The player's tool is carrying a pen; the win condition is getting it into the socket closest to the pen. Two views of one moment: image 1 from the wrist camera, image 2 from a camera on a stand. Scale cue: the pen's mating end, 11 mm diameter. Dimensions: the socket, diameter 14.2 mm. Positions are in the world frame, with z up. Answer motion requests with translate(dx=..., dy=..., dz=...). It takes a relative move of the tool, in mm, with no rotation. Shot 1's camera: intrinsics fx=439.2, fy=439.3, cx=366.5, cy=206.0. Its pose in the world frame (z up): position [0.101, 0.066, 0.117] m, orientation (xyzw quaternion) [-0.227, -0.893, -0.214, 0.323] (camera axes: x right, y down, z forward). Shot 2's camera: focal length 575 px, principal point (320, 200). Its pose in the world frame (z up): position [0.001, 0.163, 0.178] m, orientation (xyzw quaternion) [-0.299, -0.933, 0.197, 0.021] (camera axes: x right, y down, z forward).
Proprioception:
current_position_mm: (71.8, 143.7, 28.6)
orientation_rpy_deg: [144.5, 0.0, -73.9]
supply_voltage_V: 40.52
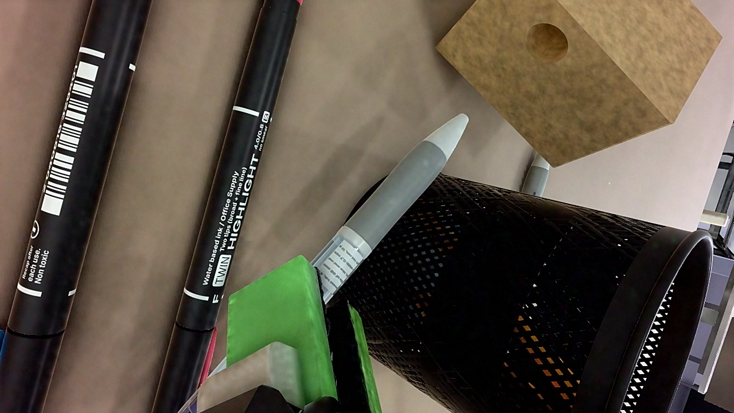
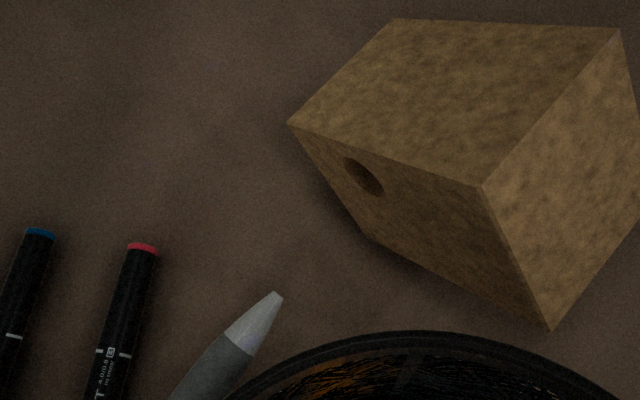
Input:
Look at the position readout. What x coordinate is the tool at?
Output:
71.8
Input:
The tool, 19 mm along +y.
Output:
translate(dx=0.0, dy=19.0, dz=0.0)
